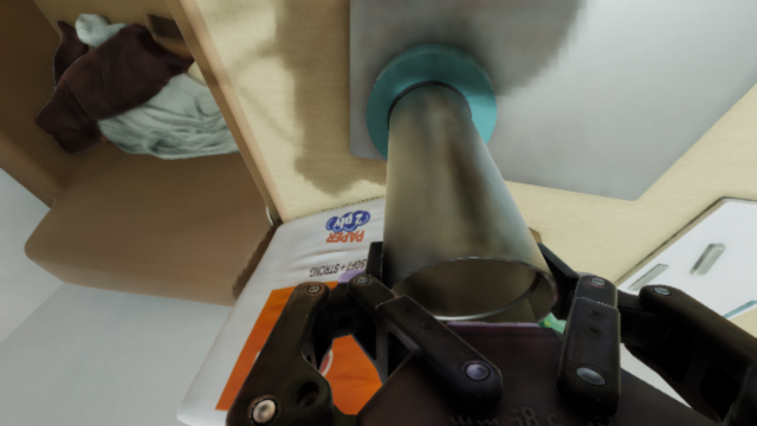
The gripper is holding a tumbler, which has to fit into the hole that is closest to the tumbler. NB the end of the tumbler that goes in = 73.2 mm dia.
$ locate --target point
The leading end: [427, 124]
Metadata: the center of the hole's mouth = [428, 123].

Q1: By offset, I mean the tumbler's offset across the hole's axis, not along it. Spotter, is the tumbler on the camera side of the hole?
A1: Yes

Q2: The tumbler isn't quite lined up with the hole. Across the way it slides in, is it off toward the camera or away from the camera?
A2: toward

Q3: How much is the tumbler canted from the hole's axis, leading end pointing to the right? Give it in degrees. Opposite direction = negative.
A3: -7.8

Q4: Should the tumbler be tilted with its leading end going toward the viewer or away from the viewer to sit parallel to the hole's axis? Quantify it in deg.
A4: toward, 2.7 degrees

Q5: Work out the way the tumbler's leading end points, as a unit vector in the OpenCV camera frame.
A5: [0.03, -0.68, 0.73]

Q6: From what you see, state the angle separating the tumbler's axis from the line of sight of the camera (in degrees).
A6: 26.7 degrees

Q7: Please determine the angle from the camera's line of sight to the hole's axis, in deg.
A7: 28.3 degrees

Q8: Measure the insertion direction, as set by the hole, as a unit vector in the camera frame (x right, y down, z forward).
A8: [0.17, -0.71, 0.68]

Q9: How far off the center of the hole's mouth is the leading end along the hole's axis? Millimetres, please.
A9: 9 mm

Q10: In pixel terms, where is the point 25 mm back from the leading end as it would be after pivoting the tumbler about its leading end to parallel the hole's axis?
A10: [426, 137]

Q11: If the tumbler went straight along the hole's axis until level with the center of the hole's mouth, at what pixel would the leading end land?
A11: [428, 119]
